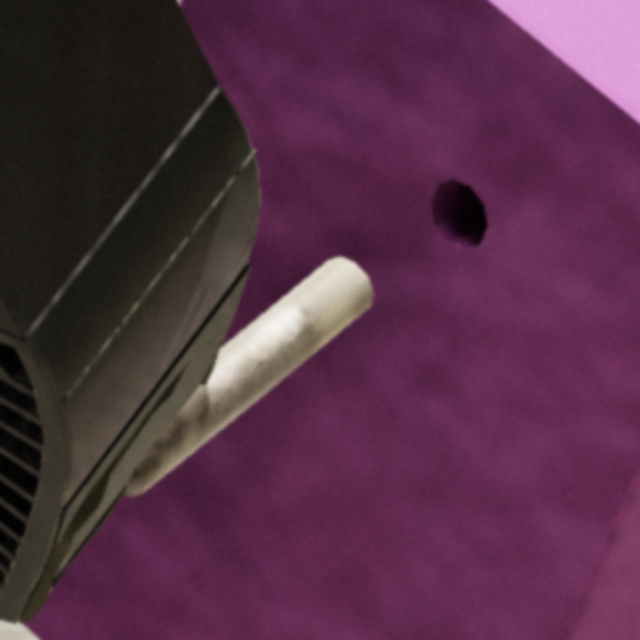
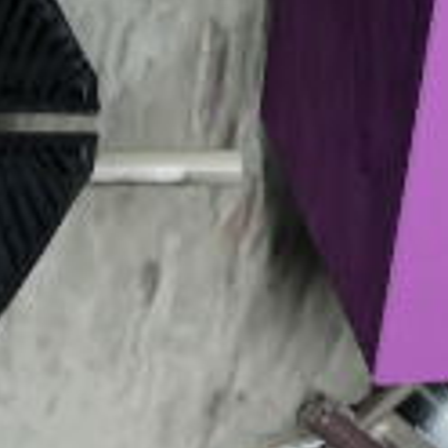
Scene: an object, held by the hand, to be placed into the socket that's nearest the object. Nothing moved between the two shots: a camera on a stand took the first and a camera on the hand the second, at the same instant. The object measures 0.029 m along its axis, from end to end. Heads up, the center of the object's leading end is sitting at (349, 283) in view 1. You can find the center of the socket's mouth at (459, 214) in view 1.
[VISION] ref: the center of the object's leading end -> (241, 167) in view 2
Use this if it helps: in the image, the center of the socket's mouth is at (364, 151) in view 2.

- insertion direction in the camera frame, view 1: [0.65, -0.29, 0.70]
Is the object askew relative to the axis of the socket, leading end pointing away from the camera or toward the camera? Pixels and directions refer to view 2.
toward
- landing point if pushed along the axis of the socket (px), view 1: (481, 219)
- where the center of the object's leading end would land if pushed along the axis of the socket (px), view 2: (364, 168)
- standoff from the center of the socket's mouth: 16.6 mm
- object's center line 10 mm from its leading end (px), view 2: (162, 168)
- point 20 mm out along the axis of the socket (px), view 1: (299, 291)
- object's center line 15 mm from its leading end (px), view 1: (232, 378)
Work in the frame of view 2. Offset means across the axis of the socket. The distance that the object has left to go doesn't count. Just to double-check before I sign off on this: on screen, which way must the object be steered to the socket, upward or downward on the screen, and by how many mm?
Upward, 2.4 mm
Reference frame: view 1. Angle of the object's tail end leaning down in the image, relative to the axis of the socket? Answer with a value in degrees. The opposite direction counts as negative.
+10
